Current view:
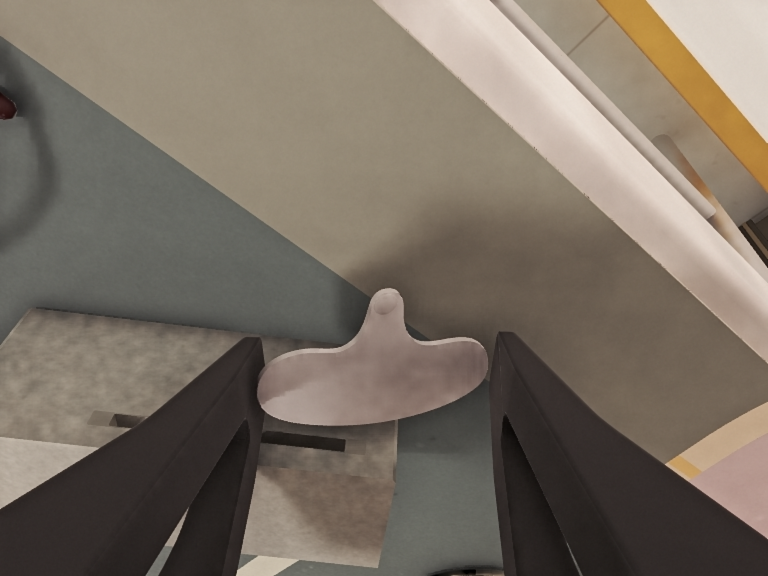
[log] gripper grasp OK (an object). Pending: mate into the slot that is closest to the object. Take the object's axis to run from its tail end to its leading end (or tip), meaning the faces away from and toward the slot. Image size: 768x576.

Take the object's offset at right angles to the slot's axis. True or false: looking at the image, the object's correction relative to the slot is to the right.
False
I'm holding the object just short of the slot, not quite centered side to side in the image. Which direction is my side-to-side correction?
Leftward.
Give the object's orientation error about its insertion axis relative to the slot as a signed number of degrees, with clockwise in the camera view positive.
-20°
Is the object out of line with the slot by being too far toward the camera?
Yes
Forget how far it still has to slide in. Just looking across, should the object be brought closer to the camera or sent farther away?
farther away
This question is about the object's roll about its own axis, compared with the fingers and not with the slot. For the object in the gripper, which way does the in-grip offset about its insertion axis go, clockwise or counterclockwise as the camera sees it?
counterclockwise
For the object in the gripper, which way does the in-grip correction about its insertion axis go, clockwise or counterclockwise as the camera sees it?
clockwise
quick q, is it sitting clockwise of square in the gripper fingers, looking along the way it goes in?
no
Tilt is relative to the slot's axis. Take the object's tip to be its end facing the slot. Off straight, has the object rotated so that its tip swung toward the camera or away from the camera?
Toward the camera
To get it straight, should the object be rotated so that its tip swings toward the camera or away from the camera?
Away from the camera
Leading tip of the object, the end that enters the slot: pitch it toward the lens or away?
Away
